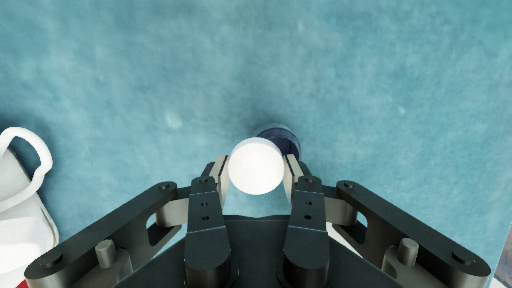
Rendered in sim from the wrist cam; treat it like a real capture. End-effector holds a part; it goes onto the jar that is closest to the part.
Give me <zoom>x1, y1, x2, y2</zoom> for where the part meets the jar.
<zoom>170, 70, 330, 230</zoom>
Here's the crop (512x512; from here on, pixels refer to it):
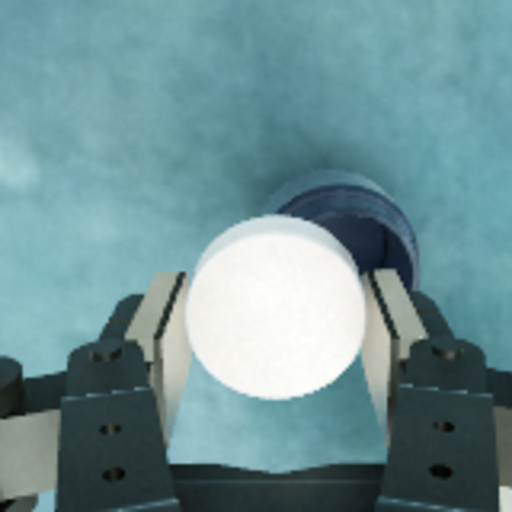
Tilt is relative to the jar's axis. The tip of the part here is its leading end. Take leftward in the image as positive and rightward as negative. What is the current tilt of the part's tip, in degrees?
-4°
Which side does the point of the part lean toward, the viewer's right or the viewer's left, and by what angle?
The viewer's right, 4°
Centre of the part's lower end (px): [276, 297]
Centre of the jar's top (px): [345, 280]
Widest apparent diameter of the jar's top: 153 px
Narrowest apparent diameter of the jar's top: 139 px
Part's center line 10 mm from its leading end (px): [276, 315]
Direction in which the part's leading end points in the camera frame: [0.00, -0.31, 0.95]
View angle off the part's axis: 23°
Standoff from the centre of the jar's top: 2 mm
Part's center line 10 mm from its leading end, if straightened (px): [279, 314]
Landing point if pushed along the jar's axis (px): [275, 294]
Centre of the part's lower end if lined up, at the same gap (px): [347, 283]
